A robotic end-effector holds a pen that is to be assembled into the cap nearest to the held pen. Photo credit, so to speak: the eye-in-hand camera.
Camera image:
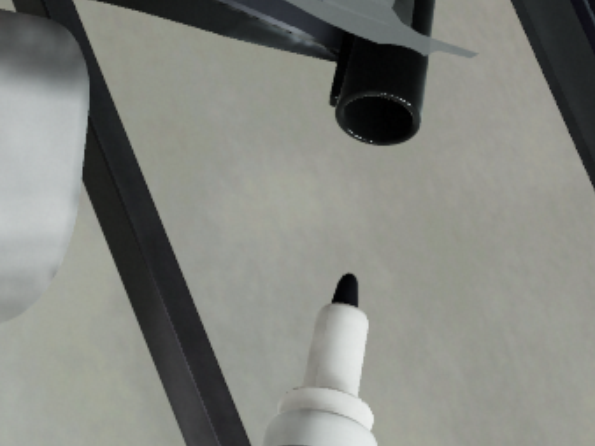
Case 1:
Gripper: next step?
Swing the pen's back end 6° further from the camera, pivoting on its leading end. Shift the pen 8 mm further from the camera. Then push it straight in.
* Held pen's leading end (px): [350, 274]
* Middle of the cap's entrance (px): [377, 120]
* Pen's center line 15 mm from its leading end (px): [334, 362]
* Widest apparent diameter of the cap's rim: 72 px
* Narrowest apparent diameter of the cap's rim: 43 px
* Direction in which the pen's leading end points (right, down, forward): [0.21, -0.80, 0.57]
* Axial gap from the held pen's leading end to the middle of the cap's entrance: 34 mm
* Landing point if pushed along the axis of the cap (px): [385, 88]
